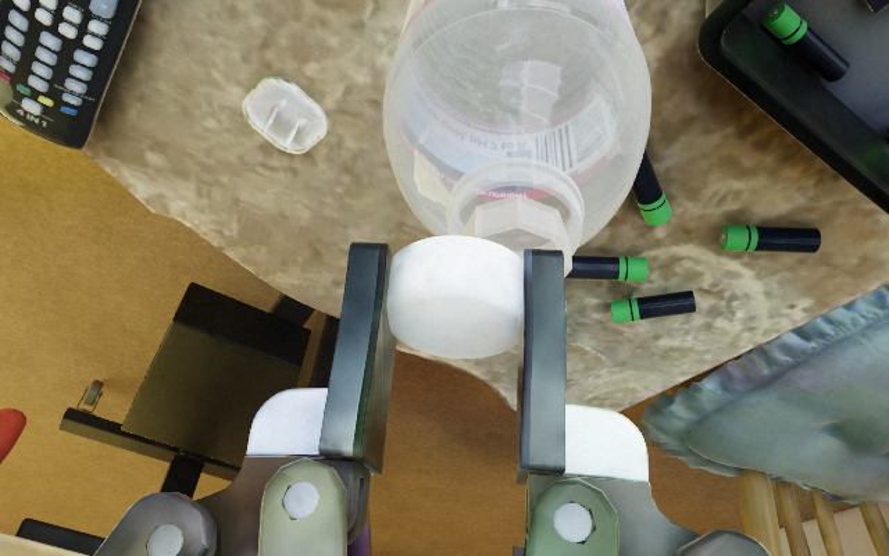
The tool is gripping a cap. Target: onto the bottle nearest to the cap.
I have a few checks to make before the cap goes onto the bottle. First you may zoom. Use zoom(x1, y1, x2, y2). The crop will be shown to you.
zoom(310, 140, 670, 500)
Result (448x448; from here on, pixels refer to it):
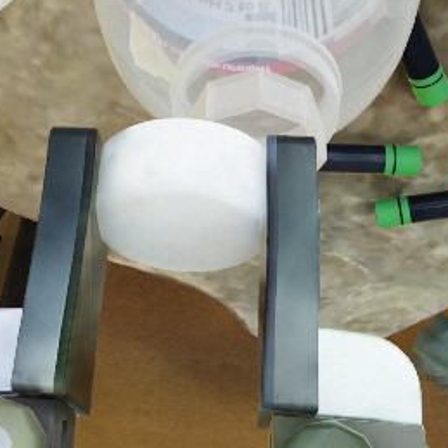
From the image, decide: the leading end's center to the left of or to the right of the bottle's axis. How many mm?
Left, 10.2 mm
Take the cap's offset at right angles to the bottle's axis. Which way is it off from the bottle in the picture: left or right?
Left
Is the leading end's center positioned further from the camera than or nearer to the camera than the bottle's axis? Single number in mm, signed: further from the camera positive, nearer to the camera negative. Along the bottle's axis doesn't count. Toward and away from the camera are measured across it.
0.9
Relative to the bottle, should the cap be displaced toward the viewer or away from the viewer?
Toward the viewer
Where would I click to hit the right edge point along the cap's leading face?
(276, 175)
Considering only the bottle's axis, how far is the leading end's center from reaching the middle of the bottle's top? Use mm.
3.1 mm
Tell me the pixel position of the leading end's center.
(186, 171)
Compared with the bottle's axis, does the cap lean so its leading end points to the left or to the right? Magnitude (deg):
0°
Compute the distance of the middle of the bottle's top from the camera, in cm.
11.9 cm
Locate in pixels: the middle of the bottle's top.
(254, 155)
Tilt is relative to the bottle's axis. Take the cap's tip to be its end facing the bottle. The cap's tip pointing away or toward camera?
toward
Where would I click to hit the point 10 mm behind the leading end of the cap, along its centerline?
(181, 229)
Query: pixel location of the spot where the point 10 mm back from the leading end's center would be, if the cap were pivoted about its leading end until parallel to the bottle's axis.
(182, 221)
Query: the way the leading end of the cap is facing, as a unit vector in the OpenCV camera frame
[0.08, -0.83, 0.55]
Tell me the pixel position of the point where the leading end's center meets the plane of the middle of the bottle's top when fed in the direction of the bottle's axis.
(187, 156)
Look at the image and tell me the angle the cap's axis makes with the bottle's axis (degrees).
11°
